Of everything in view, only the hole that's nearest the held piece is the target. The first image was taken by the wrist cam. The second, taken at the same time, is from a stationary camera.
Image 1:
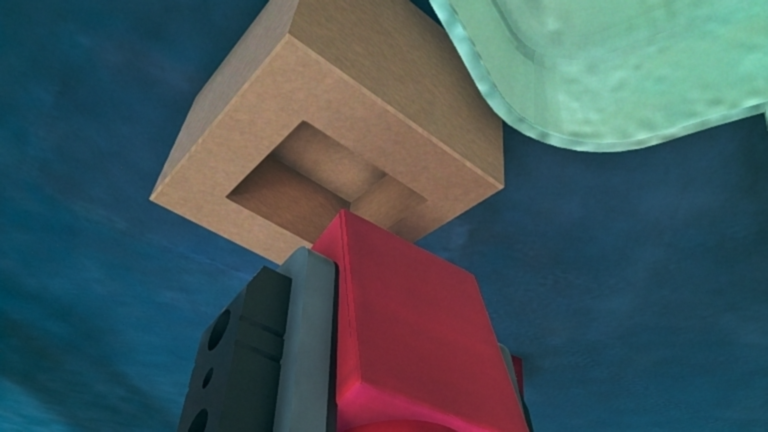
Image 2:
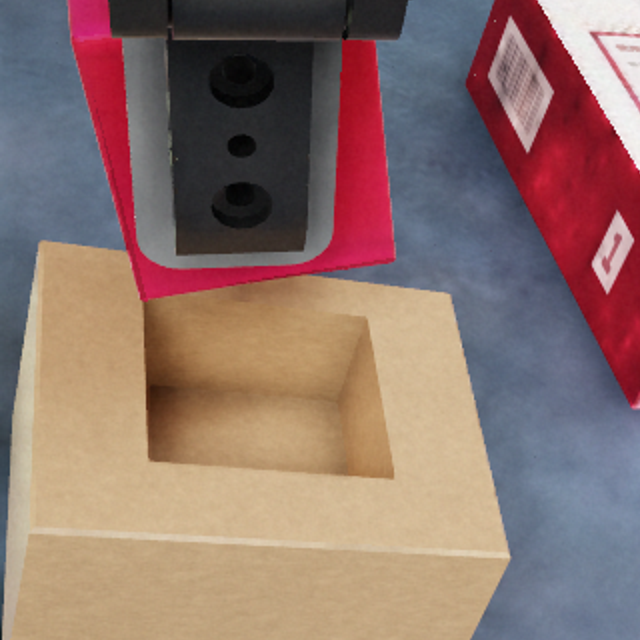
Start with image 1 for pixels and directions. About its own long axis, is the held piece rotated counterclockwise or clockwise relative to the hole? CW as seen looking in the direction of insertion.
counterclockwise
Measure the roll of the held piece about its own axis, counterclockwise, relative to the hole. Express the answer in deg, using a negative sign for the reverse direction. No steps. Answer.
3
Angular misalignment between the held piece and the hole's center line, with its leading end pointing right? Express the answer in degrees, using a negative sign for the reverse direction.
-10
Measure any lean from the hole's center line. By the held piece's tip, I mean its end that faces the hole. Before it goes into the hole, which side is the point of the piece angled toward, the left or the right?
It's angled toward the left.
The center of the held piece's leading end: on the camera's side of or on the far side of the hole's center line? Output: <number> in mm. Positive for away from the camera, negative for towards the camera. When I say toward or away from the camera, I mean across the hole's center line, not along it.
0.5
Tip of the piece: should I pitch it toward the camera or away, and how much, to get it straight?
Toward, 17°
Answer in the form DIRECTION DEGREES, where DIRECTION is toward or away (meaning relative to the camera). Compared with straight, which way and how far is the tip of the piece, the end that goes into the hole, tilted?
away 17
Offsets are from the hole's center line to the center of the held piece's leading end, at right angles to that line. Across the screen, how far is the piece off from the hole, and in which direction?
11.7 mm to the right
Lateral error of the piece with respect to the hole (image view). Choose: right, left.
Right
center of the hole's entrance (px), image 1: [324, 198]
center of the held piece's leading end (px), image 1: [364, 297]
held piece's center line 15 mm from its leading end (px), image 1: [371, 356]
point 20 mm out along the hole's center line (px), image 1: [307, 274]
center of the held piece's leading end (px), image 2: [254, 204]
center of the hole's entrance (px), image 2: [266, 383]
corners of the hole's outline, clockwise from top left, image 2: [142, 289], [367, 317], [395, 479], [147, 461]
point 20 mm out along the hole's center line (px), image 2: [299, 276]
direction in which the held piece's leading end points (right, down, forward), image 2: [-0.05, 0.67, 0.74]
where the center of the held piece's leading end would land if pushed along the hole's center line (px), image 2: [222, 327]
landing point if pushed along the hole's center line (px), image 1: [376, 209]
